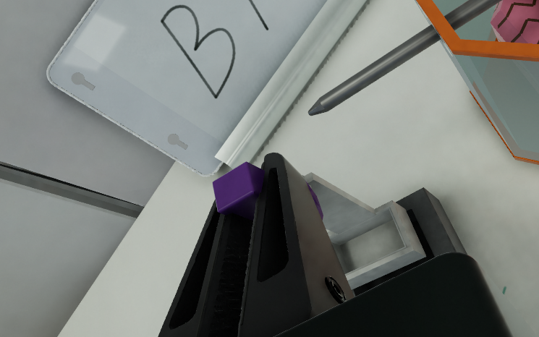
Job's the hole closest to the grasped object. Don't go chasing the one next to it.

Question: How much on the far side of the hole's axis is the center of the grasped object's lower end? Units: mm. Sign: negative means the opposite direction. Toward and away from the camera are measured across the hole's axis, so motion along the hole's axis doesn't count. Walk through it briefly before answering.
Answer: Leading end at (378, 249), hole at (383, 252)
Gap along the axis ≈ 2.8 mm
Pushed straight in, it lands at (380, 250)
Its miss has a component of 3.9 px to the far side
Scale that way ≈ 2.09 px/mm
Offset = 3.9 / 2.09 = 1.9 mm
=> 1.9
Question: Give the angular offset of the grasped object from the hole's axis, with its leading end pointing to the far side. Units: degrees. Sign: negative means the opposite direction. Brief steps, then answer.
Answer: If it were straight, the grasped object would be seen about 25° from end-on
It's seen about 24° from end-on
Its back end leans 25 - 24 = 1° to the near side, so its leading end points to the far side
=> 1
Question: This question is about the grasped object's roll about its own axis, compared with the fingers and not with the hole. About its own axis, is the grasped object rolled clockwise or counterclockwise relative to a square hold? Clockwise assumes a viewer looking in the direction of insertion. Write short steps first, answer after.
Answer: Across its leading end, its midline runs from (369, 226) to (387, 274)
Square in the fingers, that would run from (368, 226) to (388, 273)
So it's rolled about 2° clockwise
=> clockwise
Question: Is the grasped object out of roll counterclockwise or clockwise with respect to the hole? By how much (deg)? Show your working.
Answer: Across its leading end, its midline runs from (369, 226) to (387, 274)
Matched to the hole, that would run from (368, 226) to (388, 273)
So it's rolled about 1° clockwise
=> 1° clockwise
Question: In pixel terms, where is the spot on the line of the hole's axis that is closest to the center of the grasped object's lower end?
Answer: (381, 251)
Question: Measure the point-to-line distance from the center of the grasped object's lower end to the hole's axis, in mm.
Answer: 1.9
